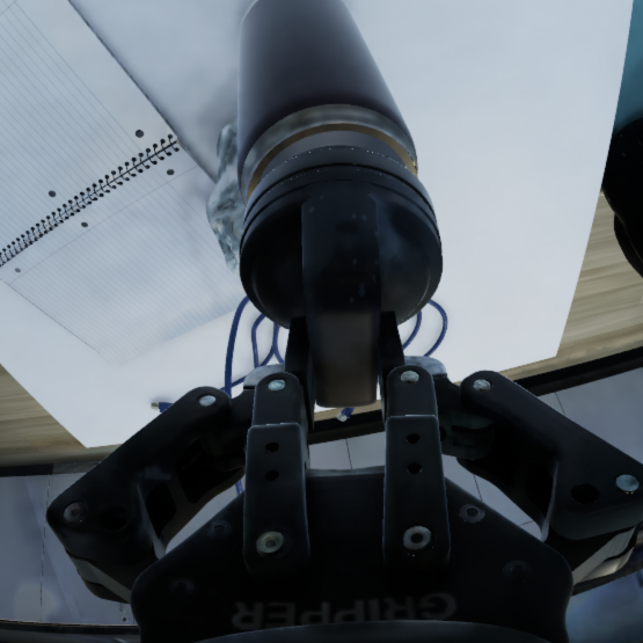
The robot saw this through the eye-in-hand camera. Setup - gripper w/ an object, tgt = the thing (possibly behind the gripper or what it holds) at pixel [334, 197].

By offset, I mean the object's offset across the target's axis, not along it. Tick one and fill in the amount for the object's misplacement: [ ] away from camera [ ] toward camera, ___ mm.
Toward camera, 5.2 mm
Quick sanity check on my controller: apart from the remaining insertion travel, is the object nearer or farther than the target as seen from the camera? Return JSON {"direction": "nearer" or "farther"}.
{"direction": "nearer"}
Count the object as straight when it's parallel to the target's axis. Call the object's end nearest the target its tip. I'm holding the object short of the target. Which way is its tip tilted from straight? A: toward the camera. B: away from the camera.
B
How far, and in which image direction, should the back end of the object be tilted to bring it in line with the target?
7.1° to the right
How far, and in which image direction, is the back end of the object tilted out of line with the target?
7.1° to the left
